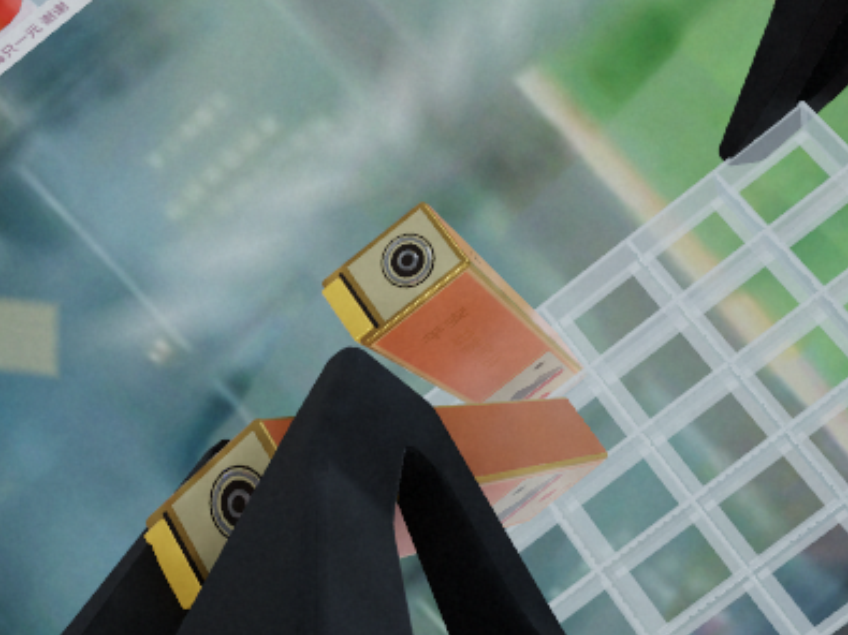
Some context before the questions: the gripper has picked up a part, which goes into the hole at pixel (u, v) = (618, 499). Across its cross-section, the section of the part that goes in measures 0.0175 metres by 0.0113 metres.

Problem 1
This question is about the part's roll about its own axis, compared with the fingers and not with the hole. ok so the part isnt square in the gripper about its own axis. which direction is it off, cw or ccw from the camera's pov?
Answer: ccw
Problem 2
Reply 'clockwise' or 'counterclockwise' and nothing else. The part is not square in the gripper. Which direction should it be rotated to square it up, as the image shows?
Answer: clockwise
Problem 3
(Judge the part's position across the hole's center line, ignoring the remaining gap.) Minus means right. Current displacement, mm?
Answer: 6.5 mm
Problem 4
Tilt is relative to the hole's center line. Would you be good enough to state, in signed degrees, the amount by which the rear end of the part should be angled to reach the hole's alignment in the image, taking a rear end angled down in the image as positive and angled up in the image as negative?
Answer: -10°
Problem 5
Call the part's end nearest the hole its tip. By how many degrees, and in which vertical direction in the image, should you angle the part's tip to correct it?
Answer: 10° down
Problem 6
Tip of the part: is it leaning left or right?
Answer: Right.
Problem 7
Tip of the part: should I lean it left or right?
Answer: Left.
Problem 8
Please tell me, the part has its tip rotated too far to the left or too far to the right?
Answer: Too far to the right.
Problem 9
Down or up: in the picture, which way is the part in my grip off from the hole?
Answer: up
